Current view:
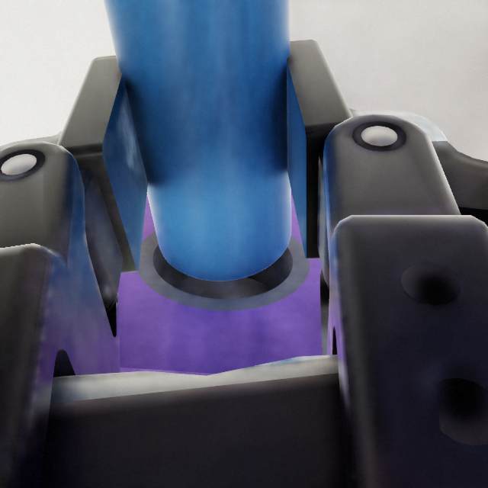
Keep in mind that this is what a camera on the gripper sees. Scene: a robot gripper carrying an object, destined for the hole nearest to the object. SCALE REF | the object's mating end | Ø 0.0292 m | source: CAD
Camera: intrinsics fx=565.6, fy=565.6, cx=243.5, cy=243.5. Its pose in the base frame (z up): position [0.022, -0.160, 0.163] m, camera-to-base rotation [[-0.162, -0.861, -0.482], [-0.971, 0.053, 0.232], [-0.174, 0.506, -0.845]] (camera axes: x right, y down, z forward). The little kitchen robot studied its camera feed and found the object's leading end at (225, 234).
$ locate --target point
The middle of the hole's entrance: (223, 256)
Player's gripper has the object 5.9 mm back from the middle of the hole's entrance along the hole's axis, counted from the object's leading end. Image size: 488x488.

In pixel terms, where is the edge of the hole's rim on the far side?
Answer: (224, 222)
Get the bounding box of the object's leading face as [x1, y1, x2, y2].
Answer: [159, 193, 291, 283]
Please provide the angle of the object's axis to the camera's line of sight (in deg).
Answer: 48°
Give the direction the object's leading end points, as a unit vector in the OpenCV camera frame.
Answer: [0.06, 0.73, 0.68]
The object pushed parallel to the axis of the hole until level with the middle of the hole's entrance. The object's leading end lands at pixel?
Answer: (224, 257)
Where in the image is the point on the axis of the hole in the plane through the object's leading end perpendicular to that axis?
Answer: (224, 234)
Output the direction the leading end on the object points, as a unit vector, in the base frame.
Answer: [-0.97, 0.14, -0.22]
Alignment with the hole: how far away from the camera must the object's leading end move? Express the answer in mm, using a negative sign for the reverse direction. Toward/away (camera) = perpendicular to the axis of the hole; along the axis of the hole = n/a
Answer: 0.3
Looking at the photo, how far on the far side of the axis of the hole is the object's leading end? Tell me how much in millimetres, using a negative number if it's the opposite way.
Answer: -0.3
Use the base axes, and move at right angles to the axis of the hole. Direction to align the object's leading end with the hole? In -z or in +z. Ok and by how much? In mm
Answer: -z, 0.2 mm
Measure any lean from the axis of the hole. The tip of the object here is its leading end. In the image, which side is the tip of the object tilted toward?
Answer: Right
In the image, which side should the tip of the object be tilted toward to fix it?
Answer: Left
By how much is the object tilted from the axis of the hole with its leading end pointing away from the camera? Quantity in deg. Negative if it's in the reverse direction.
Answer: 12
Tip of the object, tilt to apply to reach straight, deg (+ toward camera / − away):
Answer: 12°
